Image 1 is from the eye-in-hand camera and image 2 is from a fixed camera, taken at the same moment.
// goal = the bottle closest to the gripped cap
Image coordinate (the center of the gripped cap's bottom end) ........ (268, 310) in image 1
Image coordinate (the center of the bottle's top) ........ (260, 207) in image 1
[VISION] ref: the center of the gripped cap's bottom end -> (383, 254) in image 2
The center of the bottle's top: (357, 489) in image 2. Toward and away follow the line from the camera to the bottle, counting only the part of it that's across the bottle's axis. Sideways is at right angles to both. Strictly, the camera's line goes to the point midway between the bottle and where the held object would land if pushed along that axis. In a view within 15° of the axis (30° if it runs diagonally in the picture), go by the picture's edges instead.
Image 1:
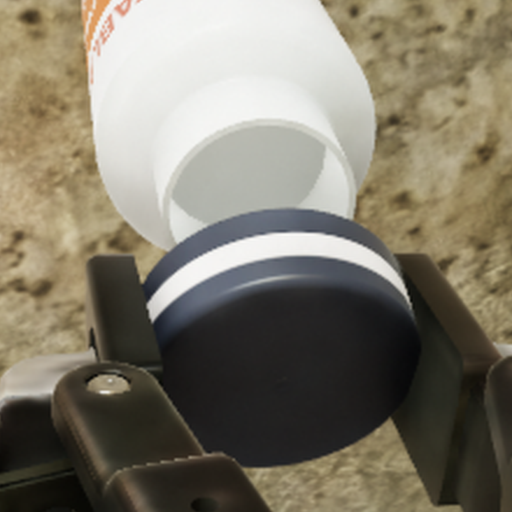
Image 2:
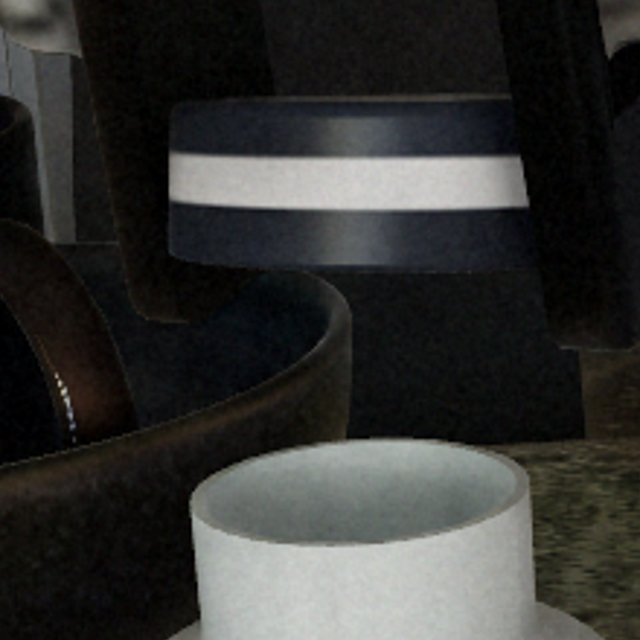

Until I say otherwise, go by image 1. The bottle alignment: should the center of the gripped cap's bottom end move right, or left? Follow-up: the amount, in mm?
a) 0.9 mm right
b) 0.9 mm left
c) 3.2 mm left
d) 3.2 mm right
d
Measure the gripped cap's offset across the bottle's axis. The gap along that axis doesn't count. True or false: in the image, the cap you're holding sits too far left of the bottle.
True
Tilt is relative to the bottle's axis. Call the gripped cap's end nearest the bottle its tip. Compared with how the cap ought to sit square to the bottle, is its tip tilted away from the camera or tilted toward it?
Toward it
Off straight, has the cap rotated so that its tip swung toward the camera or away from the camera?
Toward the camera
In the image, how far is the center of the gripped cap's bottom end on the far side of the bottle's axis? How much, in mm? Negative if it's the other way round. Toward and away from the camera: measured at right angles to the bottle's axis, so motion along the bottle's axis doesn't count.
3.5
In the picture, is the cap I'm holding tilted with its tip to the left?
No
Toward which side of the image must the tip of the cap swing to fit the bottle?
Left
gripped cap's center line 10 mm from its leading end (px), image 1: (278, 361)
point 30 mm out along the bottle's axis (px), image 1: (295, 318)
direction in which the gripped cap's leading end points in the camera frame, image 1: [0.03, -0.60, 0.80]
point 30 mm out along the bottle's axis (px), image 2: (335, 178)
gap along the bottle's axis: 21.9 mm
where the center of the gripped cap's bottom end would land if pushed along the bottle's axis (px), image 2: (397, 477)
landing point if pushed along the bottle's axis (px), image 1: (246, 231)
